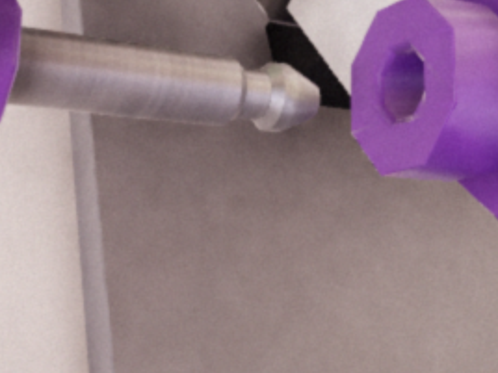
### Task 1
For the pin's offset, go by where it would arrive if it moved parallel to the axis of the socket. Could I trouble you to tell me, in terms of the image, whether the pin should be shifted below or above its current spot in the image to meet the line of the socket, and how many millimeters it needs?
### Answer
Above, 3.5 mm

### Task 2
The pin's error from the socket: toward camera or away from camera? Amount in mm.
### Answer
Away from camera, 1.2 mm.

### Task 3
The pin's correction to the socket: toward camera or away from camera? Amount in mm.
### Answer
Toward camera, 1.2 mm.

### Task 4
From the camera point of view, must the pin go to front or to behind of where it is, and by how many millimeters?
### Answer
To front, 1.2 mm
